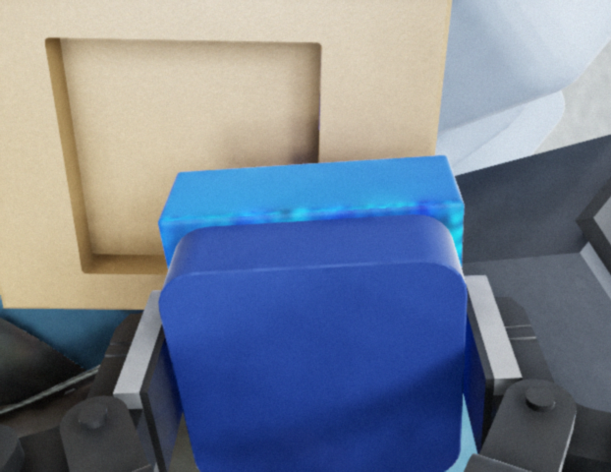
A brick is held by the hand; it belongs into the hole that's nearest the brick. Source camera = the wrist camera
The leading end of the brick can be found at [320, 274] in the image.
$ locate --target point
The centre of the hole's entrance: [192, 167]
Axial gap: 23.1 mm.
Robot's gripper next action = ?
Swing the brick's back end 2.3° towards the camera, pivoting on its leading end. Roll it 5.5° clockwise, as seen from its back end. Shift the brick 37 mm left and 14 mm towards the camera. Then push it straight in.
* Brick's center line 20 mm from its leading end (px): [320, 323]
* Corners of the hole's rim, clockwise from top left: [43, 37], [321, 42], [316, 276], [82, 273]
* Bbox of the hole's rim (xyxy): [43, 37, 321, 276]
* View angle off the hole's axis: 25.2°
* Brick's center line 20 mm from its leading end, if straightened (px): [321, 320]
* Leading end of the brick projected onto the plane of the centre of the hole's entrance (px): [319, 230]
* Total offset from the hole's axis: 40 mm
